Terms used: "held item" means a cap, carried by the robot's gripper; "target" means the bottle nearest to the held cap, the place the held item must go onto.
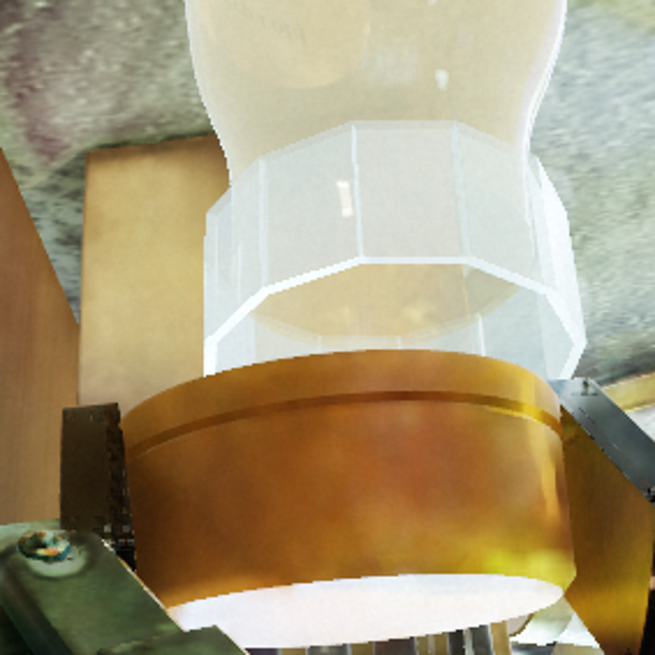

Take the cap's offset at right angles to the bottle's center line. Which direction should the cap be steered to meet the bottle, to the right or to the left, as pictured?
It should be steered to the right.
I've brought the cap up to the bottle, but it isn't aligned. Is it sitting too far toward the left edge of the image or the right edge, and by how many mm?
The left edge, 8 mm
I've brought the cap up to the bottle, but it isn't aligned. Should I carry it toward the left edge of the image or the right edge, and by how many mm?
The right edge, 8 mm
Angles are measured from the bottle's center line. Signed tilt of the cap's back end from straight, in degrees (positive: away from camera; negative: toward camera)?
+13°
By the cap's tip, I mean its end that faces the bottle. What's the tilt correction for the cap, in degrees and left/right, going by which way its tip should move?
2° right
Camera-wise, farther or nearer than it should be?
Nearer
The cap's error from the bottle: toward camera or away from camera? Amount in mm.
Toward camera, 4 mm.
